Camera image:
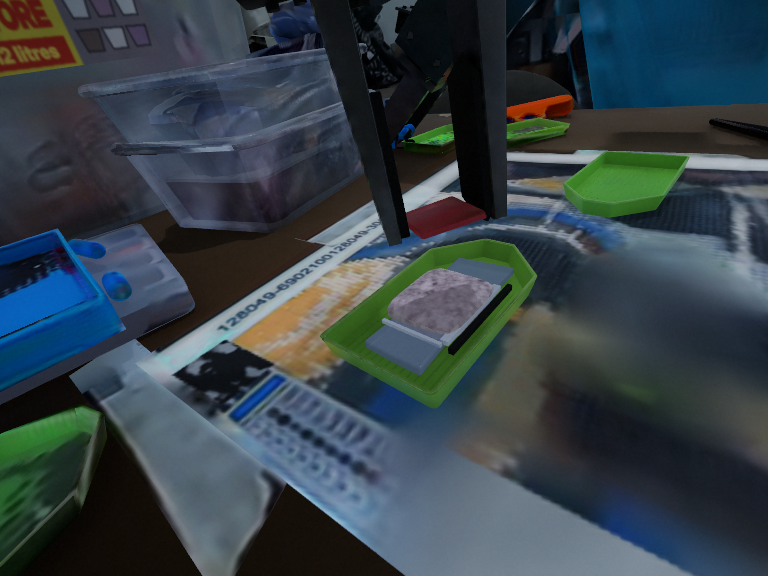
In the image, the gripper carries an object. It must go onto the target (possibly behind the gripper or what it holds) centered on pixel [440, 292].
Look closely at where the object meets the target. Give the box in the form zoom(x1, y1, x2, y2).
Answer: zoom(300, 170, 500, 370)
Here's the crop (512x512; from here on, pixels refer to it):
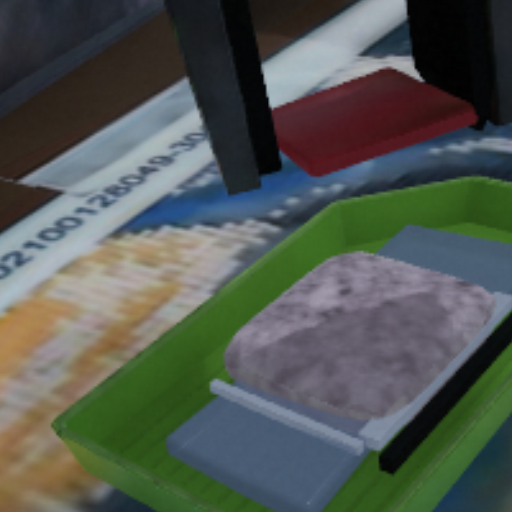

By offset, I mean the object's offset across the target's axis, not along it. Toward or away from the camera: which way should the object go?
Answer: Away from the camera

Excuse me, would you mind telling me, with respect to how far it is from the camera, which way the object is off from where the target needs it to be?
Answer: Too near the camera

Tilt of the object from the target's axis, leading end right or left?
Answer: right

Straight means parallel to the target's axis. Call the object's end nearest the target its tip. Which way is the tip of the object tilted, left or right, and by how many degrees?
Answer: Right, 5 degrees

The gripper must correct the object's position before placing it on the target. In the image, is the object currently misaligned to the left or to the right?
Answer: To the right

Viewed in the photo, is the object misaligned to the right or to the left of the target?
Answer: Right

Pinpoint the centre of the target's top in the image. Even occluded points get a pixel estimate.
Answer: [360, 312]

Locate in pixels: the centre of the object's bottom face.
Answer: [356, 125]

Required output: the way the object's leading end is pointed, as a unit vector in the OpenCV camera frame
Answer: [0.21, 0.85, 0.48]

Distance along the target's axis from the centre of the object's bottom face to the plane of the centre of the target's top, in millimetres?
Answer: 30.6 mm

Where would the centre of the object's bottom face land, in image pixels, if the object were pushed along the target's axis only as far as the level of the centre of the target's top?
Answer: [366, 320]

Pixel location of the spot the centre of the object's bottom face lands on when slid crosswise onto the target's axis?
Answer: [350, 119]

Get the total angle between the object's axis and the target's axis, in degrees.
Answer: 6
